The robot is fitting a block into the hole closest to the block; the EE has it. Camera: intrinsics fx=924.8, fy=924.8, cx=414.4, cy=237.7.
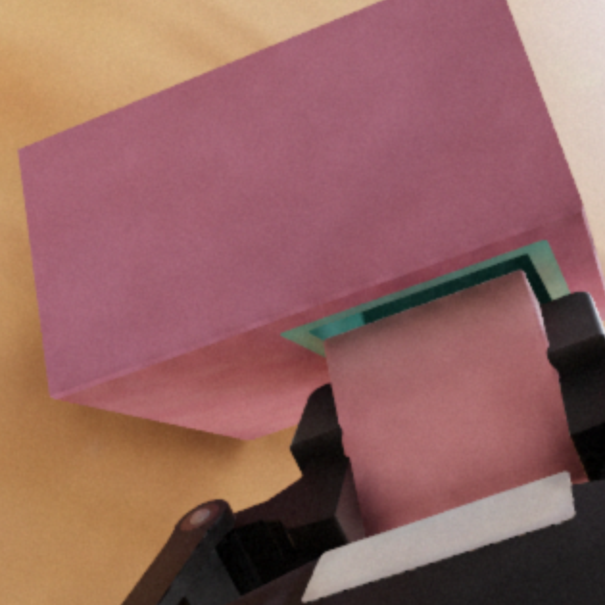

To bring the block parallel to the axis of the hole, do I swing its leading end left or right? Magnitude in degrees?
left, 1°

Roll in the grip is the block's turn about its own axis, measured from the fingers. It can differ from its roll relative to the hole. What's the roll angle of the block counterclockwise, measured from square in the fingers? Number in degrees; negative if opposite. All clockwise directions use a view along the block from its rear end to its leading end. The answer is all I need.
-1

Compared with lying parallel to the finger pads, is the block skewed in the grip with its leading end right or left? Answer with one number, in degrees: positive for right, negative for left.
0

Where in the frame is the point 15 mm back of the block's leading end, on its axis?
(473, 433)

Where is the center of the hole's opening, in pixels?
(442, 318)

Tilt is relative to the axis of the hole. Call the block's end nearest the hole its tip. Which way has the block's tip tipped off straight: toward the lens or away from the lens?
Away from the lens, by 10°.

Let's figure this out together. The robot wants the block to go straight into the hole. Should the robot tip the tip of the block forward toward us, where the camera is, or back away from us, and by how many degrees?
Forward toward us, 10 degrees.

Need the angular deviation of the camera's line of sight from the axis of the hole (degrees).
74°

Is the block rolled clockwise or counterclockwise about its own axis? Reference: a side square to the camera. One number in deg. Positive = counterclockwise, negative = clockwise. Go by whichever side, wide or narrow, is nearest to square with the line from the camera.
9

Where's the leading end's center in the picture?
(448, 341)

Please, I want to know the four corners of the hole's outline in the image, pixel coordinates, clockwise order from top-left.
(306, 331), (527, 253), (556, 307), (376, 369)

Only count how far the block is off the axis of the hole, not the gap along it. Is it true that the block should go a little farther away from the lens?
No

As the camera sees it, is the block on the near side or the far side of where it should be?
the far side

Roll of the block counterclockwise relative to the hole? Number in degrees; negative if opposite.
0

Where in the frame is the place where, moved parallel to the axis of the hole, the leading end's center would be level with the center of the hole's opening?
(443, 323)
